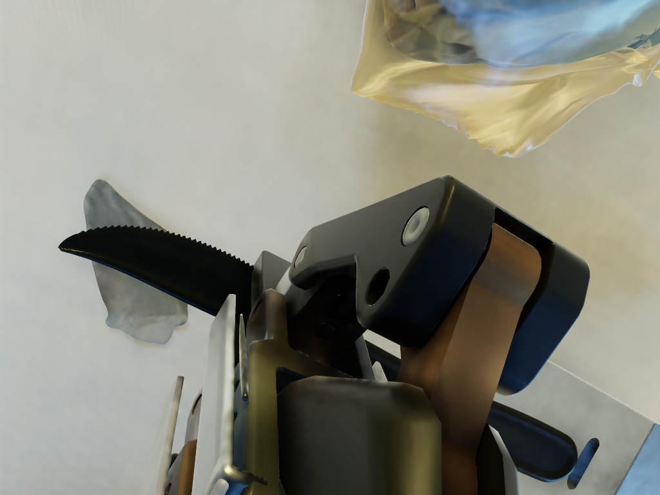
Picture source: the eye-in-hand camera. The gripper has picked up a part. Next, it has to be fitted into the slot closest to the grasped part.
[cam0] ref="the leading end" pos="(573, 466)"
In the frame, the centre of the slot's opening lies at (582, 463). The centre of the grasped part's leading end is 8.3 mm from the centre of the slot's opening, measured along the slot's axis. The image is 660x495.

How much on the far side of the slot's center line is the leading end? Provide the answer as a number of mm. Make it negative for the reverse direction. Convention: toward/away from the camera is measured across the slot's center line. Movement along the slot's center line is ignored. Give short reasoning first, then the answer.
Leading end at (573, 466), slot at (582, 463)
Gap along the axis ≈ 8.3 mm
Pushed straight in, it lands at (589, 474)
Its miss has a component of 10.7 px closer to the camera
Scale that way ≈ 2.19 px/mm
Offset = 10.7 / 2.19 = 4.9 mm
Answer: -4.9
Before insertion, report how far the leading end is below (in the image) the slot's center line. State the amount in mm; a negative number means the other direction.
2.7
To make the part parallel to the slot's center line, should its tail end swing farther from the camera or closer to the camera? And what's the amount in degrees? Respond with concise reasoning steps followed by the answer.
If it were straight, the part would be seen about 45° from end-on
It's seen about 46° from end-on
Its tail end leans 46 - 45 = 1° farther from the camera, so its leading end points closer to the camera
Answer: 1° closer
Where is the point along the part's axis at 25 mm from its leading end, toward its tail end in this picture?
(521, 441)
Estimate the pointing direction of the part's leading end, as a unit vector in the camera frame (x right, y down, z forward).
[0.85, 0.46, 0.25]
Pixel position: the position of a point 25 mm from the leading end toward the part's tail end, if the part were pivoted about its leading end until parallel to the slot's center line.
(521, 442)
